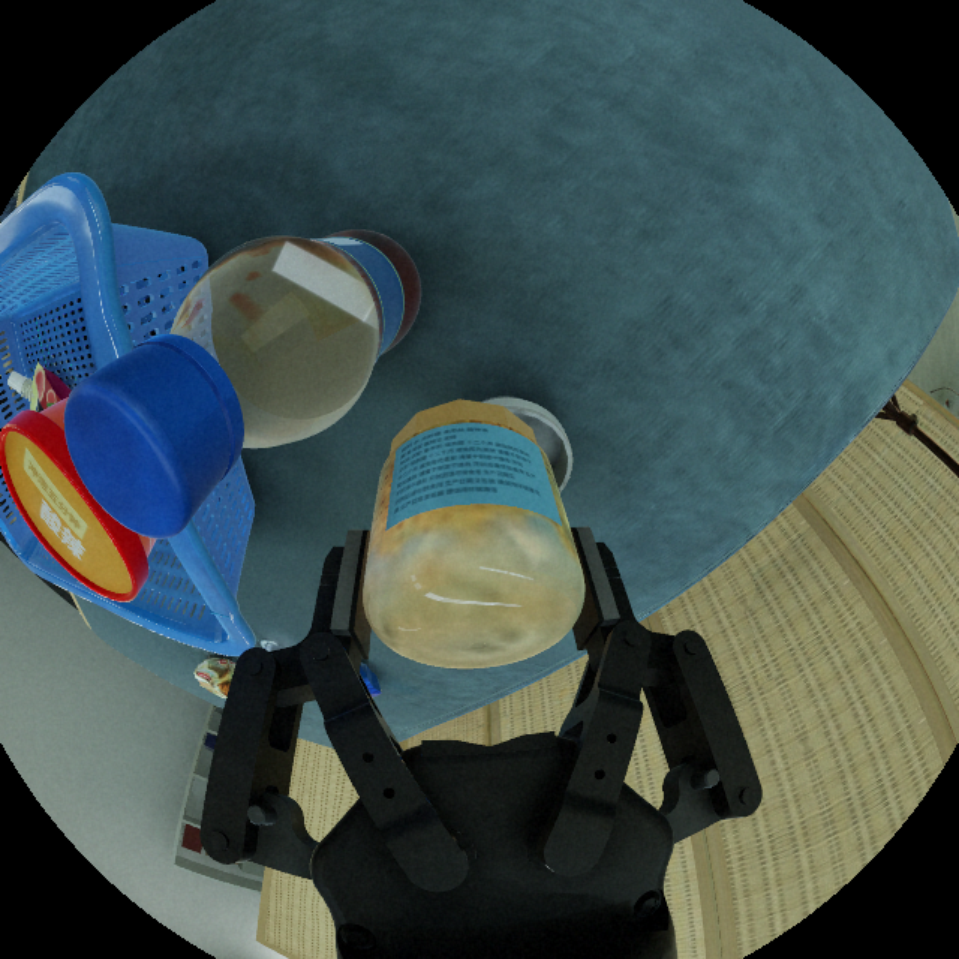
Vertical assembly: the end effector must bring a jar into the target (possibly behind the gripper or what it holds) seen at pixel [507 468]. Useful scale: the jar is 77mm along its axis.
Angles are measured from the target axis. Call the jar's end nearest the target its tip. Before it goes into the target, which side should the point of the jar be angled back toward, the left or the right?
It should be angled back toward the right.
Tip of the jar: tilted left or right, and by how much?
Left by 3°
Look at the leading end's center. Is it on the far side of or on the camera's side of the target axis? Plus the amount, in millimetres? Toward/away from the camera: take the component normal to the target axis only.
25.1 mm to the camera's side
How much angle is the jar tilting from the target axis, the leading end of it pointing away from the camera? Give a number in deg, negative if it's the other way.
-7
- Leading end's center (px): (464, 465)
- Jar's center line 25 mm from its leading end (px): (468, 510)
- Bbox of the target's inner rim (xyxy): [445, 413, 567, 514]
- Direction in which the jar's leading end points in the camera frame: [-0.07, -0.68, 0.73]
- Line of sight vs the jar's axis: 41°
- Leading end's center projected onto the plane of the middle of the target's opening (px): (466, 427)
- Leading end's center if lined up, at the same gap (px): (511, 508)
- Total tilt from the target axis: 8°
